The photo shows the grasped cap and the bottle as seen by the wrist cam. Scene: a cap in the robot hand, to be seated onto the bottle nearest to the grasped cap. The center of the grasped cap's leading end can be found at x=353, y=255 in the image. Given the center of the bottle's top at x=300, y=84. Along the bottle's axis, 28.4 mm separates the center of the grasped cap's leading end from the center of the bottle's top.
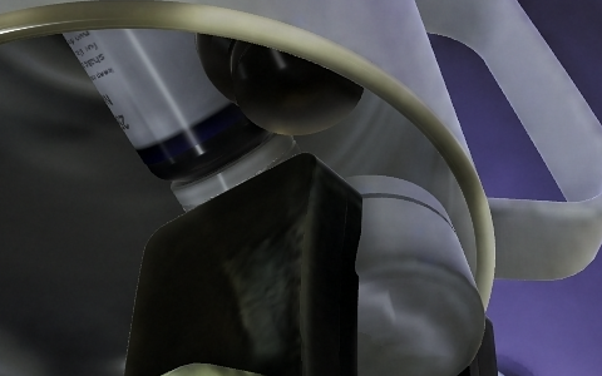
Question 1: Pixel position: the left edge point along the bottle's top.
x=234, y=97
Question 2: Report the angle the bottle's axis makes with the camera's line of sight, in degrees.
37°
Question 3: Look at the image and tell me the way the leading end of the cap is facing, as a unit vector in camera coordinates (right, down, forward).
[-0.25, -0.61, 0.75]
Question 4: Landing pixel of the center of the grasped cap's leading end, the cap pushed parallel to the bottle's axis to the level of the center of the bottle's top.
x=317, y=92
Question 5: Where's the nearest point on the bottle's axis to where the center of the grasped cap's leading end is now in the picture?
x=333, y=247
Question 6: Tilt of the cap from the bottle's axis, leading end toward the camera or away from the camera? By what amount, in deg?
away, 3°
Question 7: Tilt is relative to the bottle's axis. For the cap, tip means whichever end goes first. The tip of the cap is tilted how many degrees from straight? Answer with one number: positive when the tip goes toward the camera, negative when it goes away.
-3°
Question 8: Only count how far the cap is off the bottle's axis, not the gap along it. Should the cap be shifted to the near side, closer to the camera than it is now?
Yes
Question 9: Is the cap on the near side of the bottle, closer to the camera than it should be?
No
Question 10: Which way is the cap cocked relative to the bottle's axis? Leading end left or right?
left
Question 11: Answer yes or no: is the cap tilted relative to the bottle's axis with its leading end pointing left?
yes
